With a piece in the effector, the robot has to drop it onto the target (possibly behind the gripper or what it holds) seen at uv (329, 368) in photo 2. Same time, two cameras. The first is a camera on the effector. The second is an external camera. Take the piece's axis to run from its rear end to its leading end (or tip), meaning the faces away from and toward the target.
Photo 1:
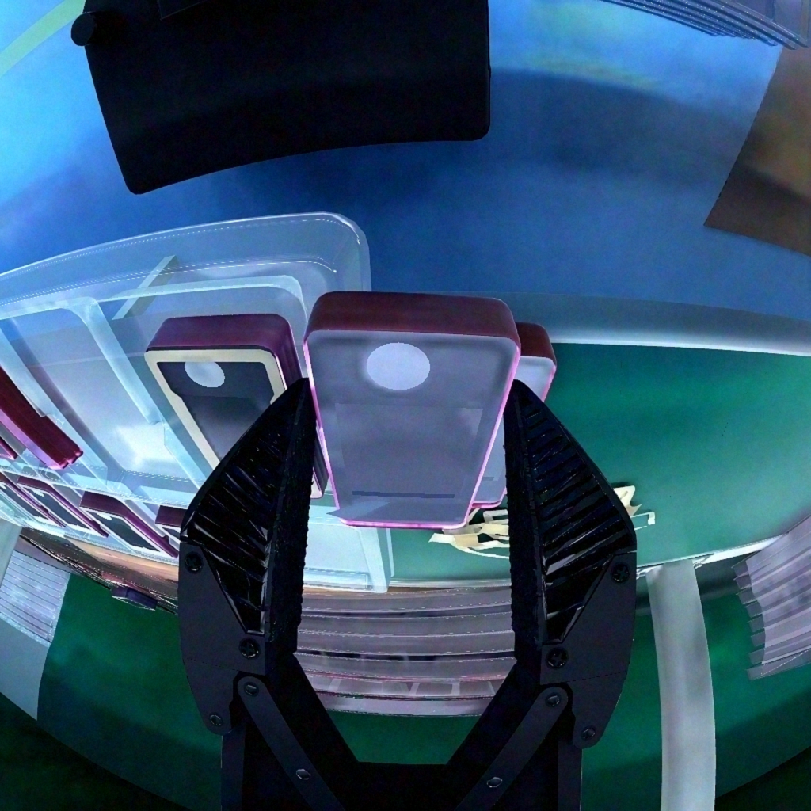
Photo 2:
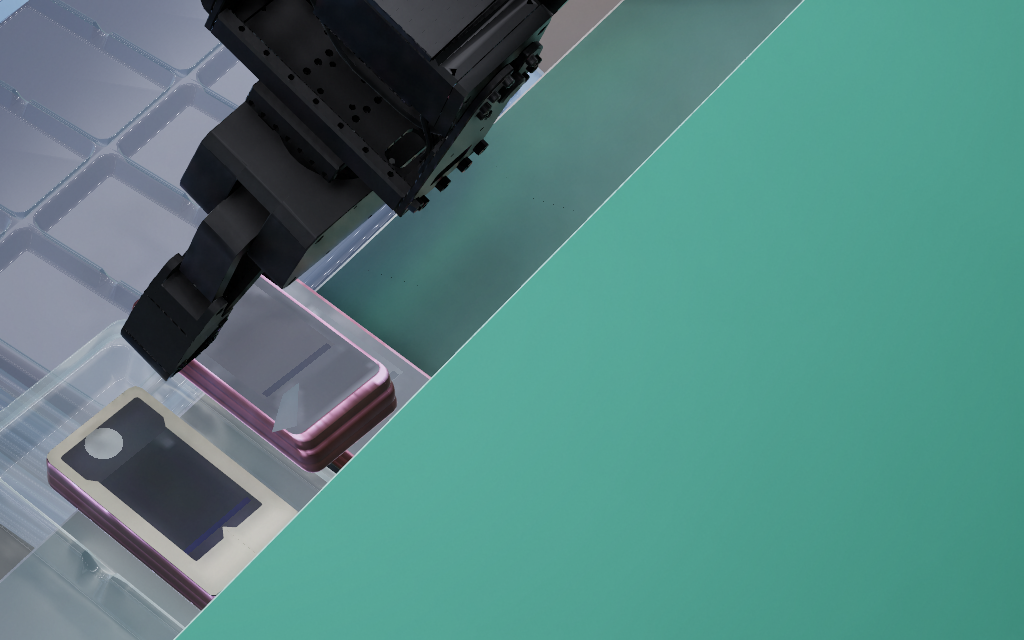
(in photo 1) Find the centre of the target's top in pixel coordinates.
(459, 450)
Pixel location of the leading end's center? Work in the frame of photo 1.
(406, 426)
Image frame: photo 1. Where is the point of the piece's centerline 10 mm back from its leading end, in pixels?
(406, 449)
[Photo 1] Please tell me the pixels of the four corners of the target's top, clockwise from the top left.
(391, 347), (566, 359), (497, 509), (390, 505)
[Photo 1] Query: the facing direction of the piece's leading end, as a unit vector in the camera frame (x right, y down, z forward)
[0.02, -0.74, 0.68]
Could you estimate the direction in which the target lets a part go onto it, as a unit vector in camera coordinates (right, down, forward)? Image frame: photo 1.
[0.04, -0.76, 0.65]
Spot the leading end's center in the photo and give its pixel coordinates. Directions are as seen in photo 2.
(264, 369)
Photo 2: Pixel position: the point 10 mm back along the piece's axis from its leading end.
(264, 353)
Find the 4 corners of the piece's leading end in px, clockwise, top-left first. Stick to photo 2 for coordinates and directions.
(127, 333), (218, 266), (403, 405), (312, 478)
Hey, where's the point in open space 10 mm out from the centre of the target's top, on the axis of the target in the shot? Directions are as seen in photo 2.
(330, 353)
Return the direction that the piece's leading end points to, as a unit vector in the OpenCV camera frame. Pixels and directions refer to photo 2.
[-0.06, 0.65, 0.76]
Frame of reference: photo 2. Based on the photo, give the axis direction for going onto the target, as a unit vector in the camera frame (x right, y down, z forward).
[-0.08, 0.62, 0.78]
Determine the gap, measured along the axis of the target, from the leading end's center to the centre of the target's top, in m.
0.003
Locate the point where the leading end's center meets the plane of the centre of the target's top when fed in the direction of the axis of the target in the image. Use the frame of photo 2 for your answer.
(264, 373)
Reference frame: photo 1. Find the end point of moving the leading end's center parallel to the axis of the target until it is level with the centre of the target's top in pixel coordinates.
(407, 420)
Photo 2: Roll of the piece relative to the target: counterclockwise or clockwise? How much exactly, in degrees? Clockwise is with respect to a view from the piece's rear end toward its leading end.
0°
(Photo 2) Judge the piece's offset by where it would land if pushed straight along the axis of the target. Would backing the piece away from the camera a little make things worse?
No
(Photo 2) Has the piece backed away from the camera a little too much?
No
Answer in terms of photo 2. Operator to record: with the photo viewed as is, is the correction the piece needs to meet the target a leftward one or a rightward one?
Rightward
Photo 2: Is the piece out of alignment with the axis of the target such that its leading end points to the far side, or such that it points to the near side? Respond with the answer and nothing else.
Near side
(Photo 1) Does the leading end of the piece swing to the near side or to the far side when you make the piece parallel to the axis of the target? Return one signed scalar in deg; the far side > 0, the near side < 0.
-2
